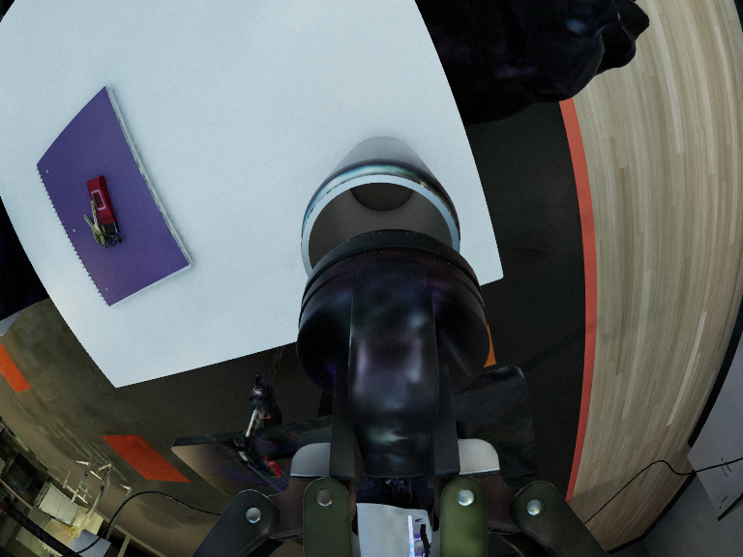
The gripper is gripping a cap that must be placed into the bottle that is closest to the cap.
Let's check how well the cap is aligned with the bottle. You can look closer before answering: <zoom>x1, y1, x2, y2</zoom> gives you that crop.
<zoom>170, 110, 570, 510</zoom>
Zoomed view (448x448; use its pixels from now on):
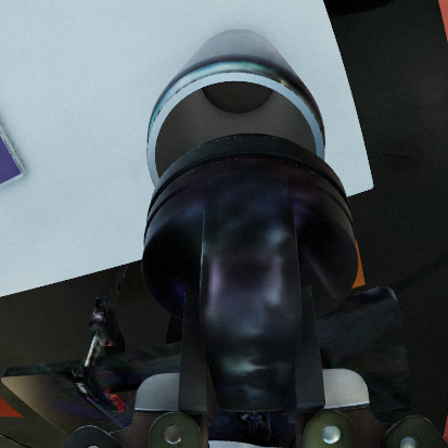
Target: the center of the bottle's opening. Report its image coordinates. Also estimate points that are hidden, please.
(235,161)
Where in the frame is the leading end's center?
(248,207)
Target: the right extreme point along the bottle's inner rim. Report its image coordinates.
(316,160)
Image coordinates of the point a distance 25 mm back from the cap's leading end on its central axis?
(249,254)
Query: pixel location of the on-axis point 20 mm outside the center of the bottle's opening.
(235,182)
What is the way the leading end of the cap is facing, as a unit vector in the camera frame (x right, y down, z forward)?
[0.03, -0.63, 0.78]
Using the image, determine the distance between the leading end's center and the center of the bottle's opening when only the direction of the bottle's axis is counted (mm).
17.3 mm
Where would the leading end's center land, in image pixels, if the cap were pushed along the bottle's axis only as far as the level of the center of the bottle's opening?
(248,187)
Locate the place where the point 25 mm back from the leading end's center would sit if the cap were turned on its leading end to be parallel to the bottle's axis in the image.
(250,243)
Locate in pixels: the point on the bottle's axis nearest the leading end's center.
(235,179)
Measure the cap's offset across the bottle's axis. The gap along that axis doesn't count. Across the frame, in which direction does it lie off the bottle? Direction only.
right
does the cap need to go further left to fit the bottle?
yes
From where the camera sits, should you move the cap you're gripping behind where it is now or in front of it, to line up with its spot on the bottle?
In front
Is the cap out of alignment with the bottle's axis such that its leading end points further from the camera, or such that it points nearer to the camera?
Nearer
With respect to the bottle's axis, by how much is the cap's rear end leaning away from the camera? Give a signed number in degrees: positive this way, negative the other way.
11
